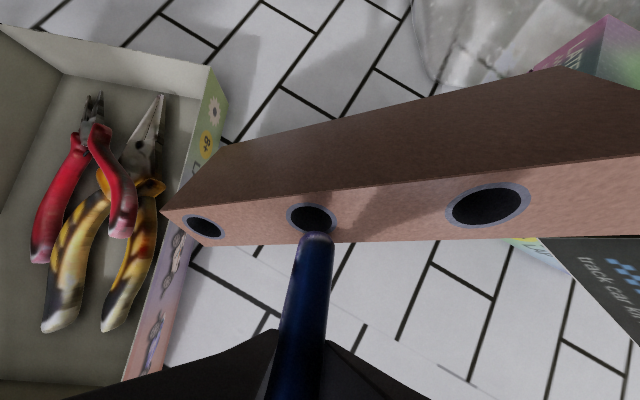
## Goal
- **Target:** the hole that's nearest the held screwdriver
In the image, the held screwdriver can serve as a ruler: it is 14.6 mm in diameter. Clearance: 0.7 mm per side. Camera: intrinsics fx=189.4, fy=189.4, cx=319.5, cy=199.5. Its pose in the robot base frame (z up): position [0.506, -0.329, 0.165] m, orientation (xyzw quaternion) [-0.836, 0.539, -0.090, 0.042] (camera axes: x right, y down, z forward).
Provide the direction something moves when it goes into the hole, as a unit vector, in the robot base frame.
[0.83, 0.14, -0.53]

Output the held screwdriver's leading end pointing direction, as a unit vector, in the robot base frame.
[0.87, 0.17, -0.46]

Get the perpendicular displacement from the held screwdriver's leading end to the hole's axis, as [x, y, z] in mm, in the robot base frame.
[2.9, 5.3, 6.0]

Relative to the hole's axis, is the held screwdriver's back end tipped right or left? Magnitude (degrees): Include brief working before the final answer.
Leading end at (318, 235)
30 mm back along its center line: (303, 321)
If it were straight, that would be at (302, 319)
The difference has a component of 1.5 px right
At about 3.3 px/mm, that's 1.5 / 3.3 = 0.5 mm
Its back end leans asin(0.5 / 30) = 1° that way, so its leading end points left
Answer: right, 1°

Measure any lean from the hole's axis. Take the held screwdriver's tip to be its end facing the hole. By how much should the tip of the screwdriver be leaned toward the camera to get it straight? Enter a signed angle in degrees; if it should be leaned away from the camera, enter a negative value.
-5°

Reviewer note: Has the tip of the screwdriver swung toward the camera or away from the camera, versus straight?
The tip has swung 5° toward the camera.

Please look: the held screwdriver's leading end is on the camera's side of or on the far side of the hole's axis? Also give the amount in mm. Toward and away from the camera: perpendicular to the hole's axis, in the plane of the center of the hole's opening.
far side, 7.4 mm

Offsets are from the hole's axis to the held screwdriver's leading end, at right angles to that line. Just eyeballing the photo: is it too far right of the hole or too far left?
It's too far right.

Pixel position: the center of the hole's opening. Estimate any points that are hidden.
(311, 220)

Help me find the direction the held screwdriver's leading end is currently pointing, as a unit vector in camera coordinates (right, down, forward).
[0.15, -0.77, 0.62]

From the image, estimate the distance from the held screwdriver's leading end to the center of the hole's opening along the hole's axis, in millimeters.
1.0 mm

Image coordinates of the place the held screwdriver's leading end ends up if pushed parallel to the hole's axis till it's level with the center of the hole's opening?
(318, 233)
